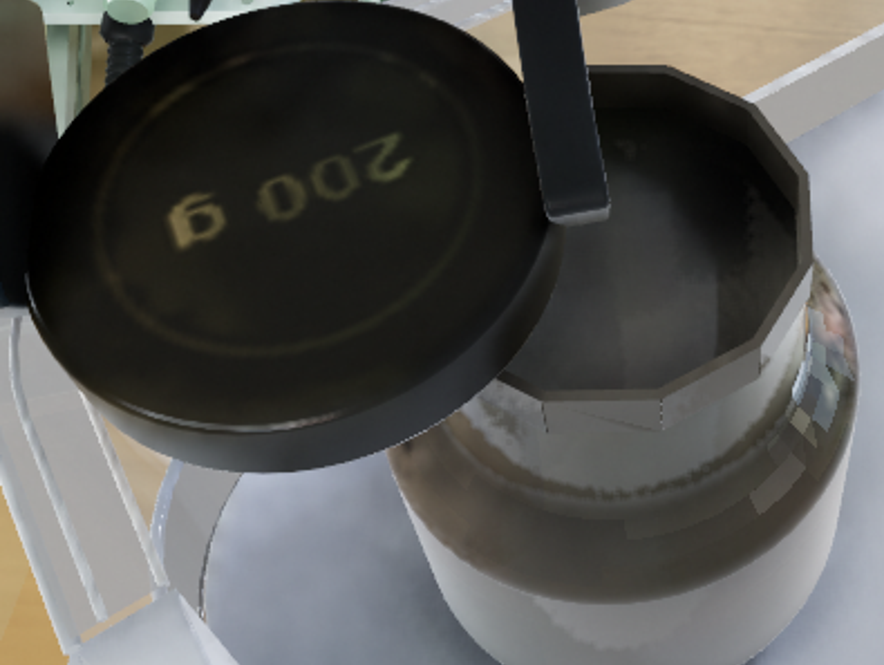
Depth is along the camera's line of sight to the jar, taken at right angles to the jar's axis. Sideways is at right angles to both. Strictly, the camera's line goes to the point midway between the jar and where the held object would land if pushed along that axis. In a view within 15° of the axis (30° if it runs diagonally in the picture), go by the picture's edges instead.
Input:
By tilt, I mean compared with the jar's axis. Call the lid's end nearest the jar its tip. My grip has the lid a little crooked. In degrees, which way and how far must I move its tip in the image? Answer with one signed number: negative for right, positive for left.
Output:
2°

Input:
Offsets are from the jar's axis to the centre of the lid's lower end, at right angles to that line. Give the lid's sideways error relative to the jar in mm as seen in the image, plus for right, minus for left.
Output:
-34.2 mm
